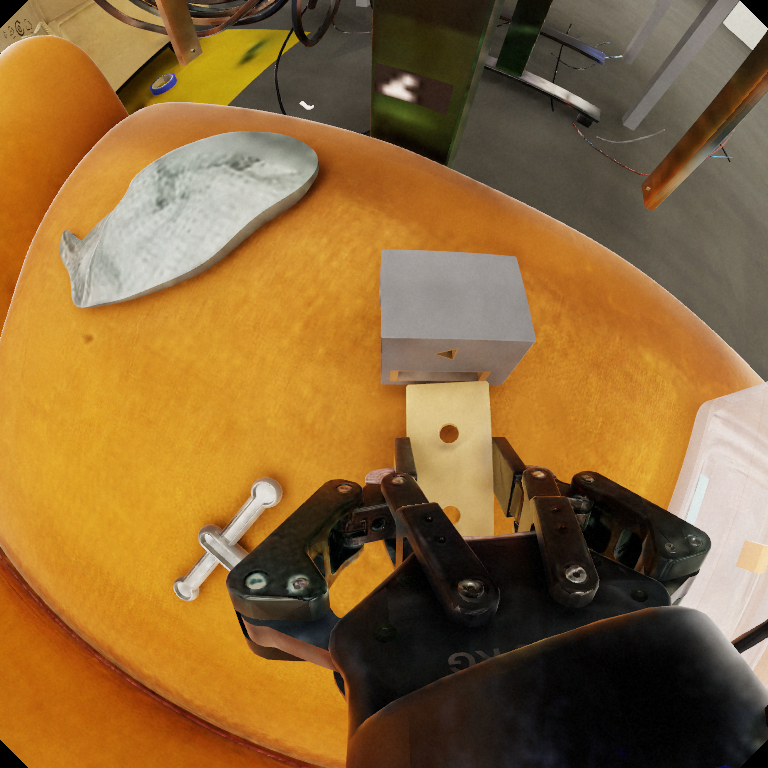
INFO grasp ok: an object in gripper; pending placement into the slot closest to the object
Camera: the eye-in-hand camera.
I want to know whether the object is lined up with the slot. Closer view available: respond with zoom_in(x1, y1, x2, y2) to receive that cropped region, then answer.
zoom_in(340, 330, 560, 550)
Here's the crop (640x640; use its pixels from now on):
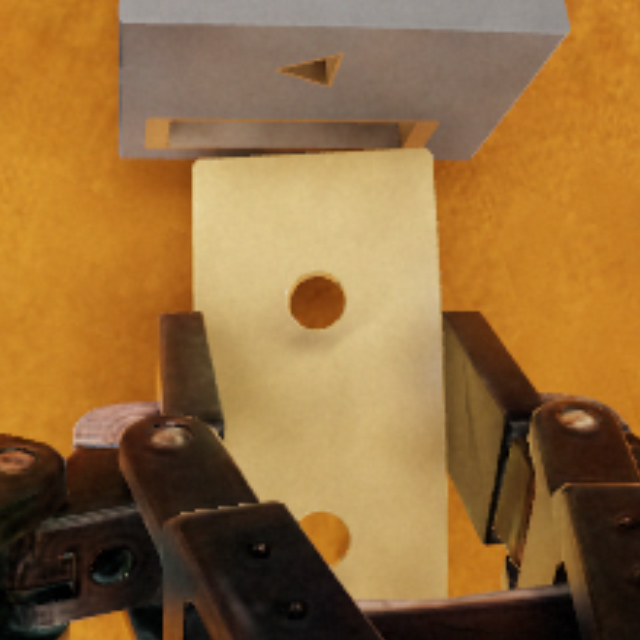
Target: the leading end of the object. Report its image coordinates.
(312, 160)
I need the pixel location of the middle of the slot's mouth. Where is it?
(291, 135)
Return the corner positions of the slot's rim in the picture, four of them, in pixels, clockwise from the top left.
(169, 120), (417, 123), (401, 148), (167, 146)
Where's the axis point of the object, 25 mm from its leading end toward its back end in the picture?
(317, 307)
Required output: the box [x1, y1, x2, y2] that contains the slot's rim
[167, 120, 417, 148]
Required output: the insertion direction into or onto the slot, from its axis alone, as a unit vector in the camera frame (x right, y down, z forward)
[0.00, -0.93, 0.38]
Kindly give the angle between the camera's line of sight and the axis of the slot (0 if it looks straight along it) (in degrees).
66.8
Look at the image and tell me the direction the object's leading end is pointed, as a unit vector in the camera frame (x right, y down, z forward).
[0.01, -0.96, 0.27]
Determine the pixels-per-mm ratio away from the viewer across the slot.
2.3
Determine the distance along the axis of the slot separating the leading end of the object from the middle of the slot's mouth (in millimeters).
3.6
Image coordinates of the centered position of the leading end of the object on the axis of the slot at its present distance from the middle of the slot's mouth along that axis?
(292, 155)
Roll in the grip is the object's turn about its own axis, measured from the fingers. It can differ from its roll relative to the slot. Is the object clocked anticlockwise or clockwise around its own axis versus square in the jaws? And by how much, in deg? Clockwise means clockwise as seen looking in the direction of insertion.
12.1° anticlockwise
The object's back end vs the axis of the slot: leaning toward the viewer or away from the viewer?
Away
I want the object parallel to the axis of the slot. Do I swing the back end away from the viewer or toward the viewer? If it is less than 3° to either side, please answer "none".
Toward
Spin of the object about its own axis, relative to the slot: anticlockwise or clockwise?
Anticlockwise
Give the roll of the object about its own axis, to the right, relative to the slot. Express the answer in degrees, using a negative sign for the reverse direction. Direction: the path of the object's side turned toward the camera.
-12.3
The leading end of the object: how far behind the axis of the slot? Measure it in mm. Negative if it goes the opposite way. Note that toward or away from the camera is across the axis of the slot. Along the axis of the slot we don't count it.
3.0
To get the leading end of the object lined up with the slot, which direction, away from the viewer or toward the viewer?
Toward
